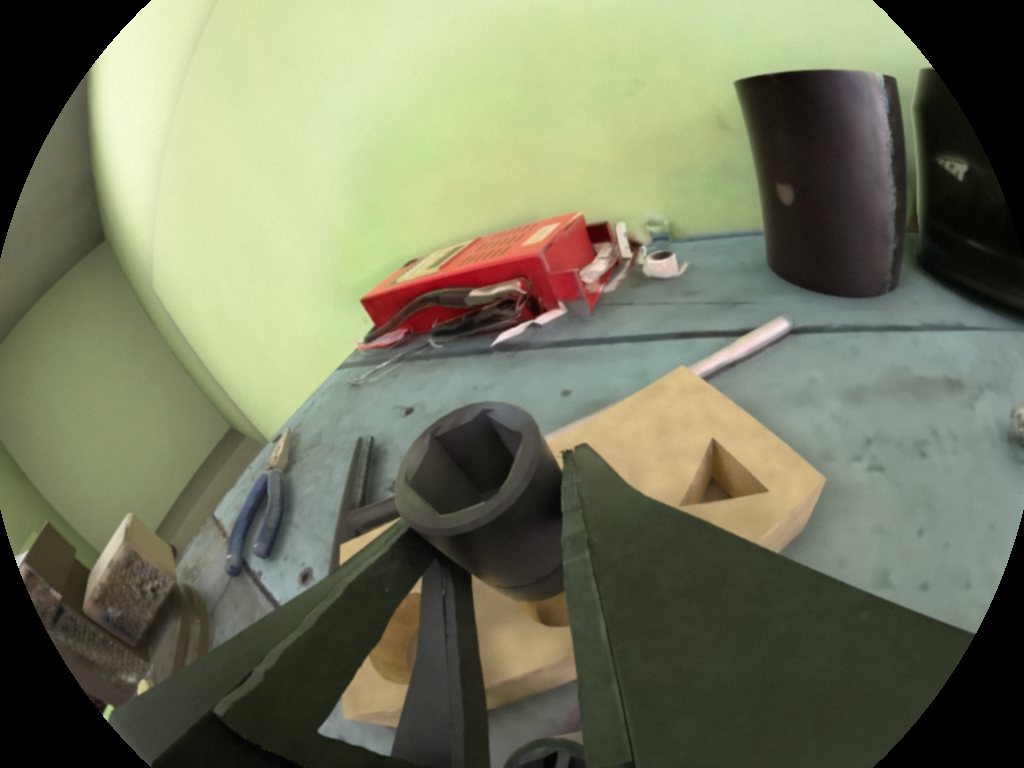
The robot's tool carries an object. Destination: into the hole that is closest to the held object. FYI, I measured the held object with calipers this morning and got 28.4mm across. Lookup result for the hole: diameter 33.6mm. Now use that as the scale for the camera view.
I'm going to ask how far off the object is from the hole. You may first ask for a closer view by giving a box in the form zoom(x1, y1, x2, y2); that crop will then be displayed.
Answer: zoom(350, 410, 650, 710)
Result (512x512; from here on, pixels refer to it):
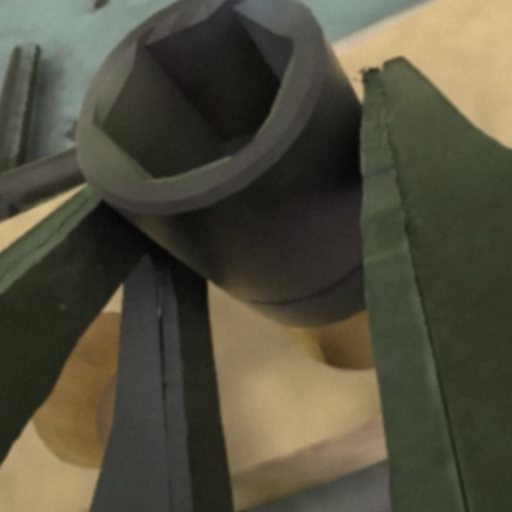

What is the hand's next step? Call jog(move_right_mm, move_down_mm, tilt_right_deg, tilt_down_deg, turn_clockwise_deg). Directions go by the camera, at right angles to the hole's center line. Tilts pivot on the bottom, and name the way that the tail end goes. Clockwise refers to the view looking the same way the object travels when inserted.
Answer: jog(0.9, -1.8, 0, -2, 0)
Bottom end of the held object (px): (318, 236)
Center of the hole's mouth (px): (365, 278)
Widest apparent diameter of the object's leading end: 198 px
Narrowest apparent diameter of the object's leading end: 167 px
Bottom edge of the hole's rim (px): (373, 369)
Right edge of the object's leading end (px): (415, 213)
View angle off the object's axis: 31°
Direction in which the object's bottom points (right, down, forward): [0.39, 0.72, 0.58]
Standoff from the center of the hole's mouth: 22.2 mm
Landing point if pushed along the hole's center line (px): (361, 288)
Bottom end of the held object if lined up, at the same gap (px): (323, 224)
